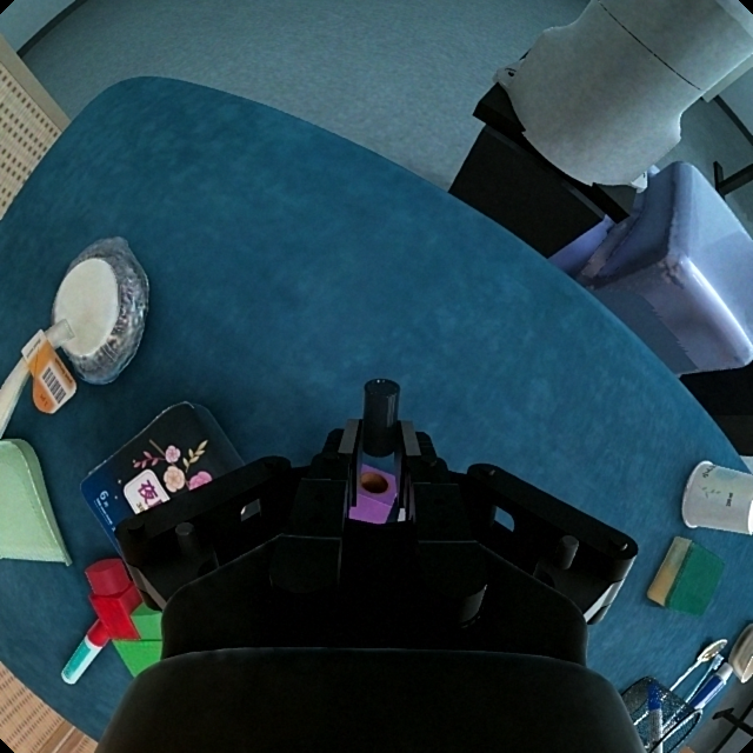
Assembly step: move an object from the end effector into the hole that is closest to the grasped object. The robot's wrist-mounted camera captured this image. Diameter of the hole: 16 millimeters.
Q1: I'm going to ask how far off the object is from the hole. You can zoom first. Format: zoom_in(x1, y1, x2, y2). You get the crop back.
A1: zoom_in(260, 360, 490, 590)
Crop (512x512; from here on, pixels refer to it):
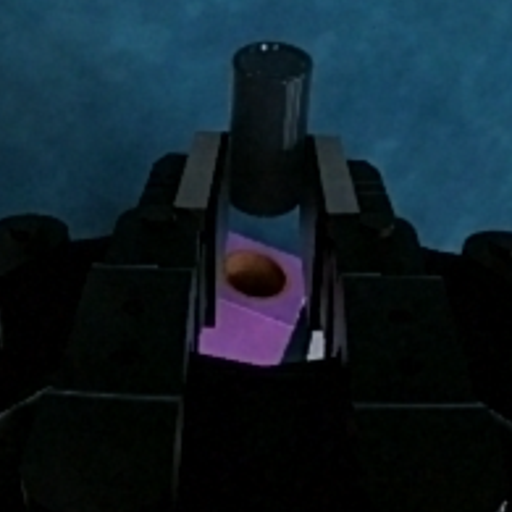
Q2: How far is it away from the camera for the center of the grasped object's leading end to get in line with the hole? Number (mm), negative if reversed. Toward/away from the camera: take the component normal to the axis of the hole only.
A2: +16.4
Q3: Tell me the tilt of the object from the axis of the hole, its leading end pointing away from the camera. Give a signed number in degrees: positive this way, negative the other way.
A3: +3
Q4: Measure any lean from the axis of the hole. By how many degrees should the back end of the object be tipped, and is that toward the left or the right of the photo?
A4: 11°, toward the right.
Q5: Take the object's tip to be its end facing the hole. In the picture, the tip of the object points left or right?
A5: right
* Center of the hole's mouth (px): [254, 274]
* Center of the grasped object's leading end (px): [263, 194]
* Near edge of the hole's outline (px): [248, 295]
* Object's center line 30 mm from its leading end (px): [272, 66]
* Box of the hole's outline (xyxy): [223, 252, 286, 297]
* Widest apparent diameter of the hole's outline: 65 px
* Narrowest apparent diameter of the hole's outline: 42 px
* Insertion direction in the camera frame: [-0.25, 0.87, 0.42]
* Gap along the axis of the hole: 36.1 mm
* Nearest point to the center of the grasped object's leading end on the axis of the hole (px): [294, 158]
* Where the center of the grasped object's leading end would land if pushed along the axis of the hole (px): [224, 313]
